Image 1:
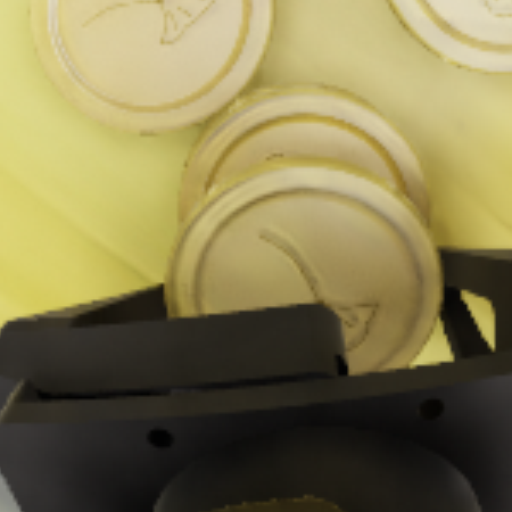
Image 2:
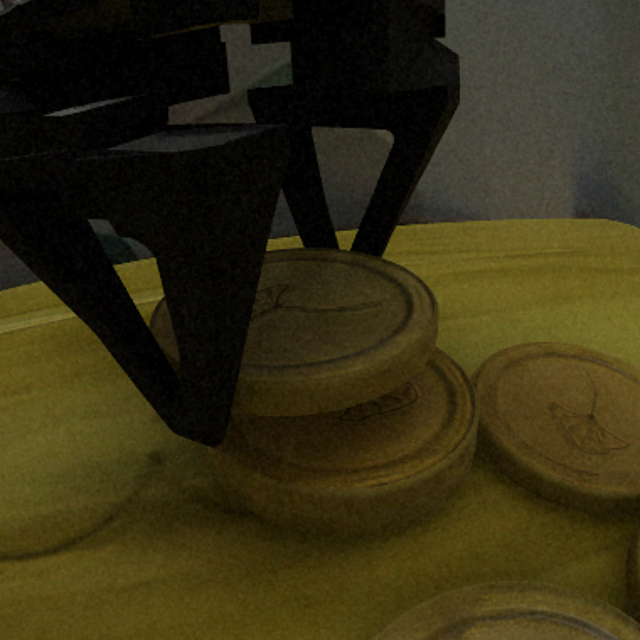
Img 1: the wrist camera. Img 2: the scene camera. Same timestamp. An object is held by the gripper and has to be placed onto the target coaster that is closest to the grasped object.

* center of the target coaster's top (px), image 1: [304, 218]
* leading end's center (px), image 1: [304, 285]
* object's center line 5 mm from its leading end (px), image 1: [304, 293]
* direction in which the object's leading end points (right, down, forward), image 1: [0.00, -0.34, 0.94]
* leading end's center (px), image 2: [294, 328]
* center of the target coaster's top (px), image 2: [339, 388]
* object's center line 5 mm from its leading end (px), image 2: [293, 312]
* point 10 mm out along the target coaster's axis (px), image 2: [339, 359]
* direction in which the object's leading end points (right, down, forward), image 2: [0.04, 0.78, 0.62]
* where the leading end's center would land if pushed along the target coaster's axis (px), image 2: [296, 371]
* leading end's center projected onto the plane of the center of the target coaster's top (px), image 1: [303, 265]
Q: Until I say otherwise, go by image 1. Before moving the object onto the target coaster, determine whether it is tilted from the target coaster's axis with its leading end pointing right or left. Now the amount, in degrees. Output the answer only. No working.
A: left, 1°
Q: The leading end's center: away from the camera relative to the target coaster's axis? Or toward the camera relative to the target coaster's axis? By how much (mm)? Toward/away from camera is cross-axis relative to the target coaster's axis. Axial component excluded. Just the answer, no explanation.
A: away, 15.5 mm
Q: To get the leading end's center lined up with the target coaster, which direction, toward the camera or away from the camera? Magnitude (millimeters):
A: toward, 15.5 mm
